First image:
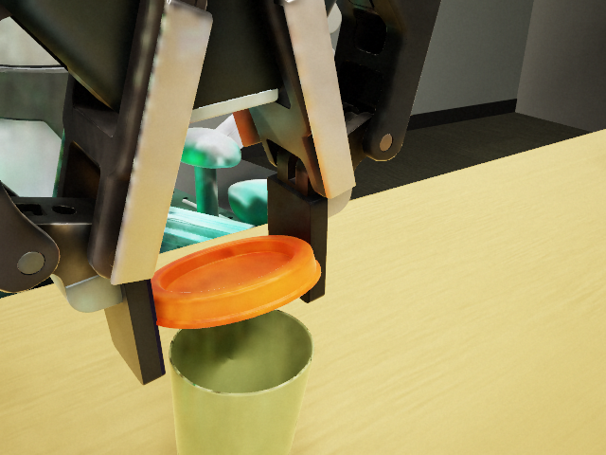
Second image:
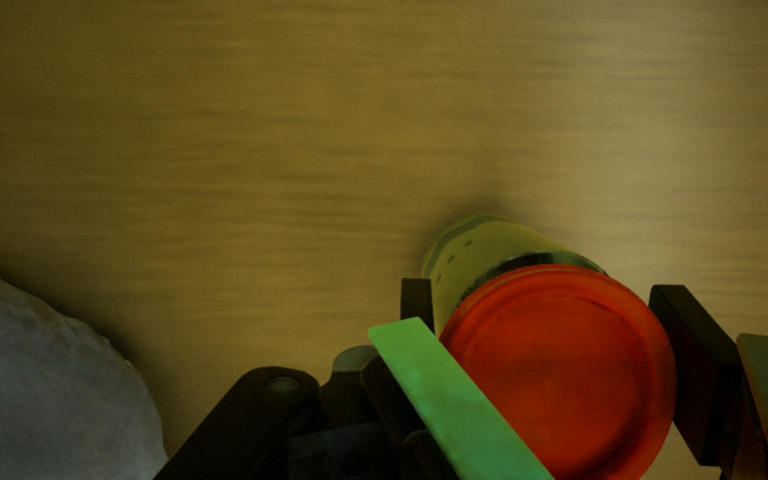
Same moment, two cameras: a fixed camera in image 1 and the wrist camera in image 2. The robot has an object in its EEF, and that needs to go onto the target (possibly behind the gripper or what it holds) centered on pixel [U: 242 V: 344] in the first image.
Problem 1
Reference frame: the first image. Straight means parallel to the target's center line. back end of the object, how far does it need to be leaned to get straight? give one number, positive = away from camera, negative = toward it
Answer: -11°
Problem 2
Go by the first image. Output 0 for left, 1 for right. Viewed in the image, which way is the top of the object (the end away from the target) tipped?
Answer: 0
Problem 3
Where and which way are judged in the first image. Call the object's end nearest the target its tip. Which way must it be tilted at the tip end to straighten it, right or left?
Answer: left
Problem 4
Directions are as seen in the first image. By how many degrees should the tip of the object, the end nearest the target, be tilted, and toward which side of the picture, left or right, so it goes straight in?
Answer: 12° to the left
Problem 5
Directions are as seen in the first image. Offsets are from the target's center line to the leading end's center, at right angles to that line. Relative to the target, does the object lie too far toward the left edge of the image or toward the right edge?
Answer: It lies too far toward the left edge.
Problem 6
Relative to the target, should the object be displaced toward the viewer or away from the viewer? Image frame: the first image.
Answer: Away from the viewer
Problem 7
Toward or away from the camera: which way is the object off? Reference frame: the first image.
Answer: Toward the camera
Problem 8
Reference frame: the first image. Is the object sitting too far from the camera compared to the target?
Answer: No
